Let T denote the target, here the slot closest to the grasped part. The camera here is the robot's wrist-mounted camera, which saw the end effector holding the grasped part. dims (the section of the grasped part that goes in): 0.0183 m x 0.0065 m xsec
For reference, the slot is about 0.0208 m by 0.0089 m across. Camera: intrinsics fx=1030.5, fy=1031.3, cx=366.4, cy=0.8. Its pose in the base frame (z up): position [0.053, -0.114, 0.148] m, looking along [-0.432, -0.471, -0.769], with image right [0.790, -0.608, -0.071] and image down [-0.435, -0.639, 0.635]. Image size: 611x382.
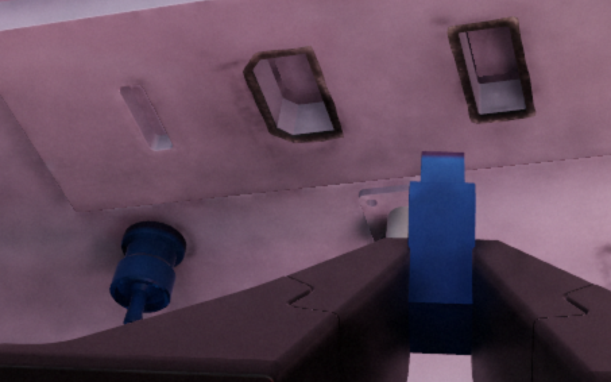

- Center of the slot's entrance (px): (493, 73)
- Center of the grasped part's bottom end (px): (442, 198)
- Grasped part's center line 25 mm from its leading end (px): (440, 321)
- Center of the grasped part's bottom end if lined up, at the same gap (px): (497, 194)
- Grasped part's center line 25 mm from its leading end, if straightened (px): (439, 340)

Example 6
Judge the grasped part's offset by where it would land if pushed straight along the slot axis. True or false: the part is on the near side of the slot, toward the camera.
False

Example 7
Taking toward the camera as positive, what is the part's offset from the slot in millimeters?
-1.1 mm

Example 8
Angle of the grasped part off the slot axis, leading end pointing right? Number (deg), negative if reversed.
0

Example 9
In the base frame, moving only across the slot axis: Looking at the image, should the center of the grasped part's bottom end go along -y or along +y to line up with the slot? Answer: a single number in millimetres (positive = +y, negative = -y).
-3.8

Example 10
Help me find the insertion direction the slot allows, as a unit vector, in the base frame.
[0.00, 0.00, -1.00]

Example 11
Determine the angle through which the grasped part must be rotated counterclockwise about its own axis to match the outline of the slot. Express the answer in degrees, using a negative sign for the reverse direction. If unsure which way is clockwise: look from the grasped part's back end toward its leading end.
+11

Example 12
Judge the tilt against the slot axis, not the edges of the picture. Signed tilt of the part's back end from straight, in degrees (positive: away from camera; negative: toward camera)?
-10°

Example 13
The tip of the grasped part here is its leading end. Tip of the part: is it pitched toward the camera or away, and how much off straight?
Away, 10°

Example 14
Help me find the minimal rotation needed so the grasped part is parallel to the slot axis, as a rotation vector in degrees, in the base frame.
[8, -6, 0]
